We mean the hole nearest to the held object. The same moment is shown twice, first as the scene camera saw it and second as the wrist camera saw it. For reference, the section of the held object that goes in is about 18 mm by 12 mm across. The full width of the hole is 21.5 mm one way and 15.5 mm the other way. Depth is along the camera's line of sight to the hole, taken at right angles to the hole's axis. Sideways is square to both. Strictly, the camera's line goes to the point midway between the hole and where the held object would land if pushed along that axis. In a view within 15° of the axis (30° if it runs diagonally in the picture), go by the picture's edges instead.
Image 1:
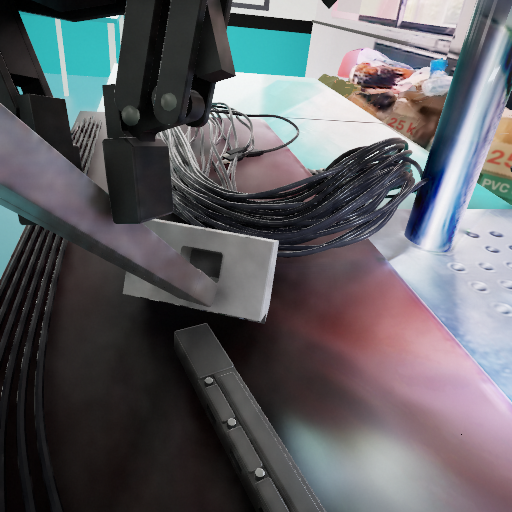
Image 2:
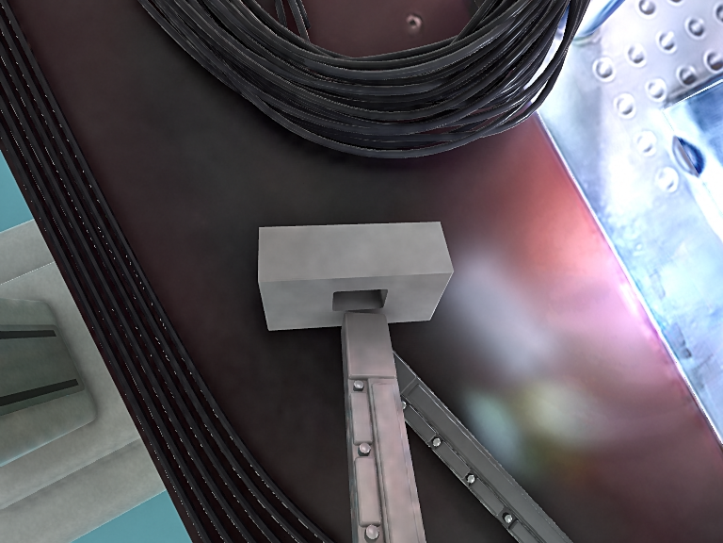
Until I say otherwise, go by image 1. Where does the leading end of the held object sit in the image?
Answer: x=198, y=291
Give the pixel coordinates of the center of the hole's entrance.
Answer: x=199, y=264
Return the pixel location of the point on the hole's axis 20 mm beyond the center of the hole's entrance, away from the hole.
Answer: x=187, y=267
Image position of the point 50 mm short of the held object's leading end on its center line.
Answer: x=163, y=268
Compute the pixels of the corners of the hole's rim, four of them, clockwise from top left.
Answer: x=181, y=245, x=223, y=252, x=218, y=283, x=176, y=275
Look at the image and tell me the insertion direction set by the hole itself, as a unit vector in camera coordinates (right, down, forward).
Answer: [0.14, -0.06, 0.99]
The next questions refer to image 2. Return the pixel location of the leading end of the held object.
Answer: x=363, y=322
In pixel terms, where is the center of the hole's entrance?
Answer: x=359, y=300
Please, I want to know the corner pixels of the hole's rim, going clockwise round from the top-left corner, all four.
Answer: x=333, y=291, x=388, y=288, x=383, y=308, x=331, y=311
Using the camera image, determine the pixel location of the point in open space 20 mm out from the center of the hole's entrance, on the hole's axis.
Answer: x=365, y=346
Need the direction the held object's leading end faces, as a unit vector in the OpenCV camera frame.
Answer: [-0.08, -0.62, 0.78]
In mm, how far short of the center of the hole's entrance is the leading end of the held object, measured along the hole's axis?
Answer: 3.3 mm
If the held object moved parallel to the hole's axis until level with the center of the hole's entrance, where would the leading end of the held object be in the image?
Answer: x=362, y=315
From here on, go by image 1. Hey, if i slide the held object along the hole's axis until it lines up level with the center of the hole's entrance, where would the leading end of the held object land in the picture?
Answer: x=200, y=290
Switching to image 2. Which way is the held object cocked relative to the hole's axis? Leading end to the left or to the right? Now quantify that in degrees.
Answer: Right, 0.6°
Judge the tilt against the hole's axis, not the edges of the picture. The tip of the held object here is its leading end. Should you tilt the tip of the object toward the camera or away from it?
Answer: toward
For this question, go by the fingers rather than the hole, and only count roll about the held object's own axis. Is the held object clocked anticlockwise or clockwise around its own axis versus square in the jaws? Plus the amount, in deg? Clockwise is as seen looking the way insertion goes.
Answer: Clockwise, 12.4°
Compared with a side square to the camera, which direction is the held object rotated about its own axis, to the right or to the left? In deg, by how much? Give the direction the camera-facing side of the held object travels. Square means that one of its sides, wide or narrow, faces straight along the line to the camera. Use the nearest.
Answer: Right, 13.1°
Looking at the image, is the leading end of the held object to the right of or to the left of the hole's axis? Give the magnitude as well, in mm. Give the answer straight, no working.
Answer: Right, 0.4 mm
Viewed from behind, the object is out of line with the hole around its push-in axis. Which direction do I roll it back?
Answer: Counterclockwise
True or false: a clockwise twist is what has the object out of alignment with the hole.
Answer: True
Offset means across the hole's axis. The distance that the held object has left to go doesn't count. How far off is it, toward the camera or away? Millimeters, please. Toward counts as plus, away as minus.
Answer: -13.1 mm
